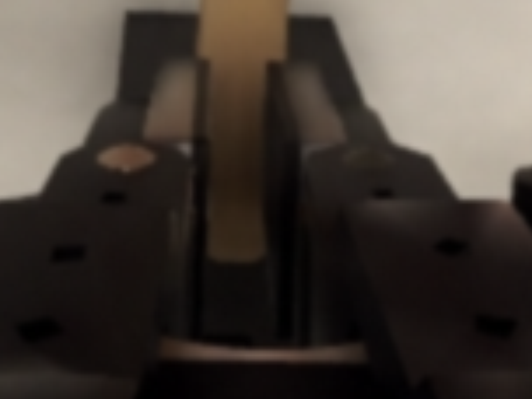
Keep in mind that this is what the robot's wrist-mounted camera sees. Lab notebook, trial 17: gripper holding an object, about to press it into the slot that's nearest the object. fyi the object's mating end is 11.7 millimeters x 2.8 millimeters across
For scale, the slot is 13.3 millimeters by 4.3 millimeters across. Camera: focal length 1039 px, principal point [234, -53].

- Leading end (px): [234, 260]
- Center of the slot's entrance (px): [205, 344]
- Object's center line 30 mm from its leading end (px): [243, 62]
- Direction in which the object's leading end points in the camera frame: [-0.04, 0.95, 0.29]
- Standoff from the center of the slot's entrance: 11 mm
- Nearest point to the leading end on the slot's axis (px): [209, 279]
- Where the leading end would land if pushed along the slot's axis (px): [230, 323]

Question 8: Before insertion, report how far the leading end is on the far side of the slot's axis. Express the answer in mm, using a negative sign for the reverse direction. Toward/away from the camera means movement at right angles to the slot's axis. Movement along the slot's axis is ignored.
5

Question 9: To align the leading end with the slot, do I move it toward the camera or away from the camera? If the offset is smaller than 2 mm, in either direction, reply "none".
Toward
